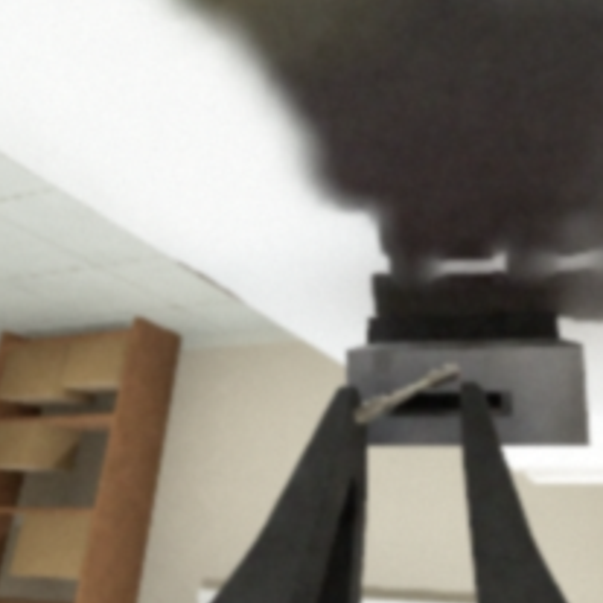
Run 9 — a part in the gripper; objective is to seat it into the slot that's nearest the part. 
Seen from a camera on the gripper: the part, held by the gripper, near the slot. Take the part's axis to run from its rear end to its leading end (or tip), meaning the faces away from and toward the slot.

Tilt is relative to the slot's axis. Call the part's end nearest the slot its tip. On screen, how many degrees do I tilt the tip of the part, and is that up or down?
6°, up
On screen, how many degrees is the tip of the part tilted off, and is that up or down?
6°, down
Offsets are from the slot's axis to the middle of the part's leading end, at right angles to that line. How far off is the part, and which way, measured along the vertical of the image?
3 mm toward the top
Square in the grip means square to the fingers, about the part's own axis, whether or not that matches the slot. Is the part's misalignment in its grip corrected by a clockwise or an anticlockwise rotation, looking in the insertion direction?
Clockwise
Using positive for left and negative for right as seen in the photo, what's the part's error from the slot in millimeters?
+7 mm
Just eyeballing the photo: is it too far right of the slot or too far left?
It's too far left.
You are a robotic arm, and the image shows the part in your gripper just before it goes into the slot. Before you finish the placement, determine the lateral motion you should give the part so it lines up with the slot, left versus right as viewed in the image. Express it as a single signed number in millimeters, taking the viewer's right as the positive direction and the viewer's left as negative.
+7 mm
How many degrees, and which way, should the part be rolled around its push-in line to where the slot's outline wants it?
23° clockwise.
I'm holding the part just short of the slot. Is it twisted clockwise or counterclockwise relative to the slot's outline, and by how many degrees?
Counterclockwise, 23 degrees.
